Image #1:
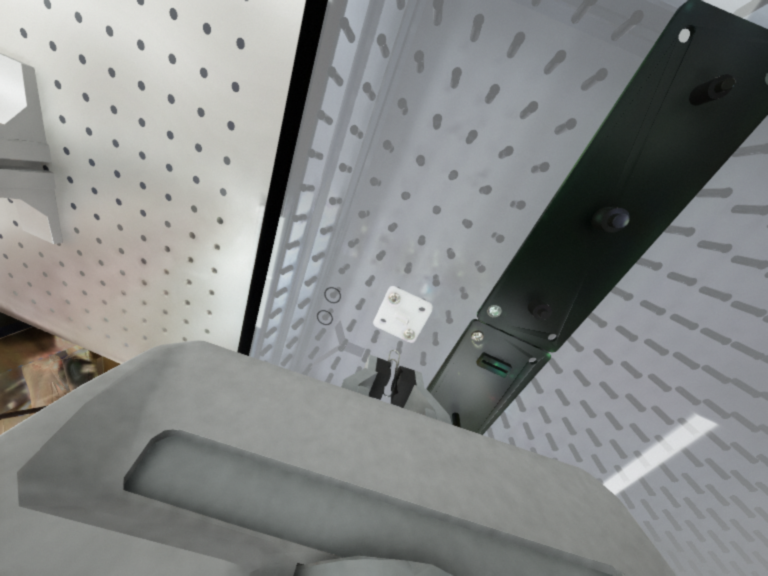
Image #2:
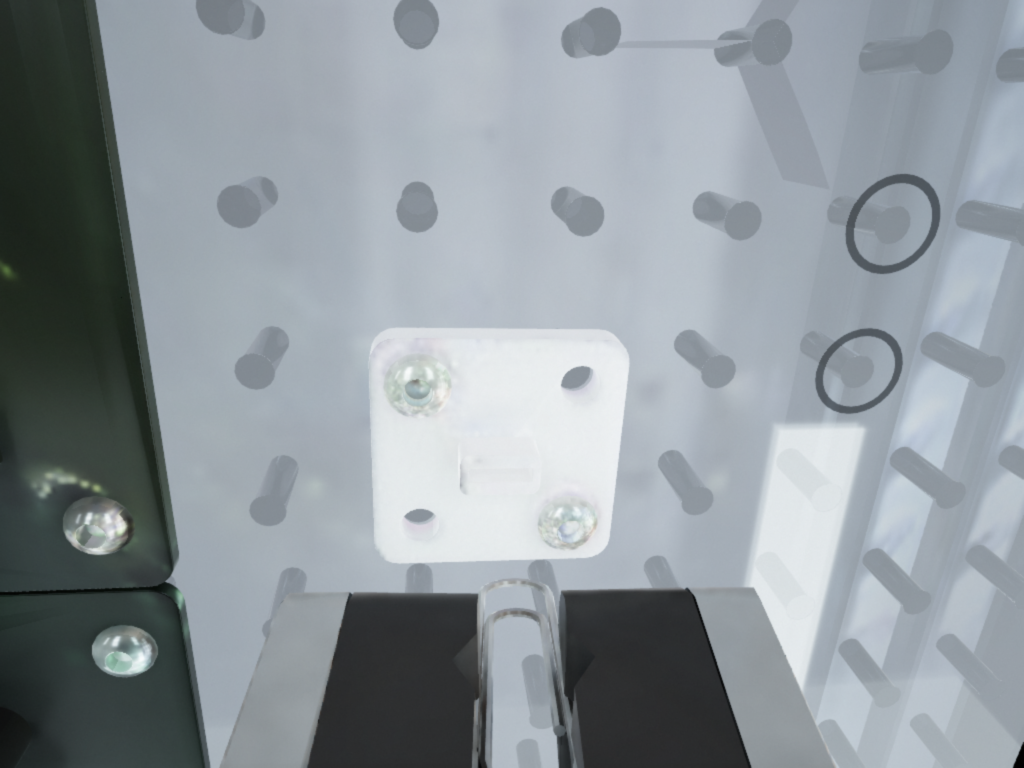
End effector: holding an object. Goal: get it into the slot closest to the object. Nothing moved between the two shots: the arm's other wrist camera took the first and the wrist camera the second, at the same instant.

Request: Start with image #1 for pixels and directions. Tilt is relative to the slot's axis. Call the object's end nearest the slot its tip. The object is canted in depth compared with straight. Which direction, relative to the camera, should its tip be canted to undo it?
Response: Away from the camera
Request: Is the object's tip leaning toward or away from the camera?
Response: It's leaning toward the camera.
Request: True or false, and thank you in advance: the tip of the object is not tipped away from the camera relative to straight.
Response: True
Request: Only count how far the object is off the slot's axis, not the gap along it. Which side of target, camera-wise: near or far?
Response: Far.
